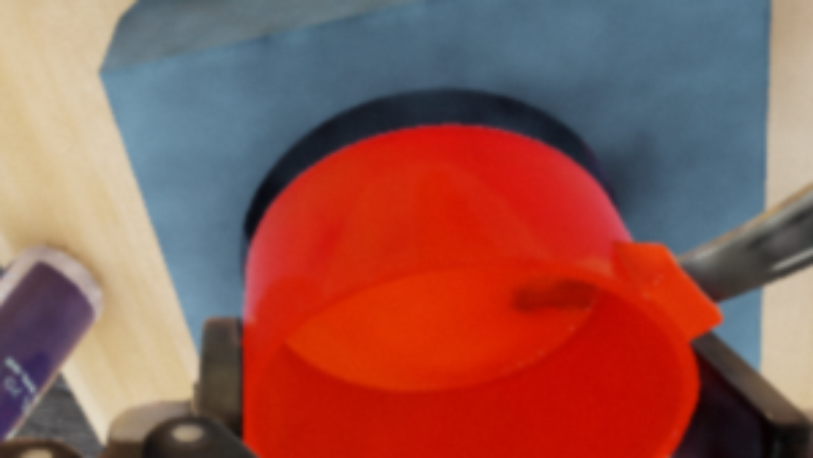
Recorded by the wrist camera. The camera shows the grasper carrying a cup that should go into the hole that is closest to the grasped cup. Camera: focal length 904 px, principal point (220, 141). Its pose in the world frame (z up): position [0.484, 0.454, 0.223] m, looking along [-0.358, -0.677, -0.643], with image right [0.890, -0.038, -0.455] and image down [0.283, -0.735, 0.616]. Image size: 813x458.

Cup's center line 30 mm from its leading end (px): (454, 394)
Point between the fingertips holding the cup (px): (437, 352)
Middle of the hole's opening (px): (427, 258)
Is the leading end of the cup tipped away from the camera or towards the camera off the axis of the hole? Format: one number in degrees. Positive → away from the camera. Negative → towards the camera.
-7
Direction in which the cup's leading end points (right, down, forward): [0.04, -0.59, 0.81]
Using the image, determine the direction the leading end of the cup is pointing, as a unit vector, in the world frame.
[-0.42, -0.11, -0.90]
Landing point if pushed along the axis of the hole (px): (424, 254)
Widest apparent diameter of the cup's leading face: 371 px
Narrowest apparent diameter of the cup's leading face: 262 px
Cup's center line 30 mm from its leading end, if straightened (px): (459, 377)
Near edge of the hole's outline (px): (381, 97)
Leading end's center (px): (428, 268)
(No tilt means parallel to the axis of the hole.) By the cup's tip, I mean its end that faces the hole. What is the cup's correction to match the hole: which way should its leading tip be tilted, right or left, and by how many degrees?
Left, 3 degrees
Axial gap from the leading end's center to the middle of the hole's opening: 4.6 mm
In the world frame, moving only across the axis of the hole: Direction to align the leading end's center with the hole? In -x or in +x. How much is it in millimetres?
+x, 0.6 mm
